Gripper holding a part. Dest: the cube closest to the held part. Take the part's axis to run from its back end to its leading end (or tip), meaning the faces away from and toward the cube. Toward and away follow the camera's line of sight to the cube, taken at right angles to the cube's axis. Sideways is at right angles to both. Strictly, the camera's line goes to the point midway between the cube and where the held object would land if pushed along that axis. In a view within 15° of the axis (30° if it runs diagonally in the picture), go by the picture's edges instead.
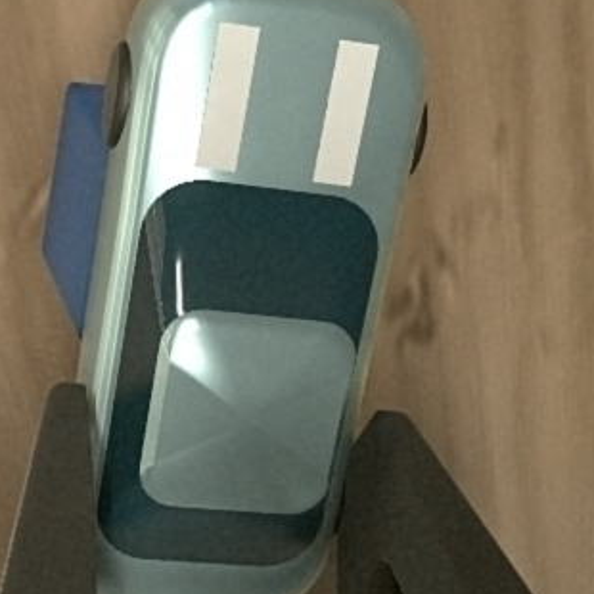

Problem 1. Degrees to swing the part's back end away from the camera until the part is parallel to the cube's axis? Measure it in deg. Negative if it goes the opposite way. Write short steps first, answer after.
If it were straight, the part would be seen about 34° from end-on
It's seen about 21° from end-on
Its back end leans 34 - 21 = 13° towards the camera, so its leading end points away from the camera
=> +13

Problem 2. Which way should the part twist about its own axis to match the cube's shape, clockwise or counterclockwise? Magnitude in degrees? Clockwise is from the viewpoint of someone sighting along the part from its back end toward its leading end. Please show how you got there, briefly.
Across its leading end, its midline runs from [77, 276] to [353, 305]
Matched to the cube, that would run from [76, 278] to [354, 302]
So it's rolled about 1° clockwise
=> counterclockwise, 1 deg

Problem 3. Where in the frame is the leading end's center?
[218, 291]

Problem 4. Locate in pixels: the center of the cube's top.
[196, 256]

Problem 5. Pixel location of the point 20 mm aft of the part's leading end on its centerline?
[261, 350]

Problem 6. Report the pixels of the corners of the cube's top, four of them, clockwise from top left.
[109, 147], [319, 162], [272, 351], [76, 349]

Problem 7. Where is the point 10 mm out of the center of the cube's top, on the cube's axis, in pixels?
[223, 295]

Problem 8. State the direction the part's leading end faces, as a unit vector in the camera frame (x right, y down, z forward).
[-0.15, -0.28, 0.95]

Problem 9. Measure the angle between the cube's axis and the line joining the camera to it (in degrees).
32 deg

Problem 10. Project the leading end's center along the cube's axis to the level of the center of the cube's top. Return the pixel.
[195, 258]
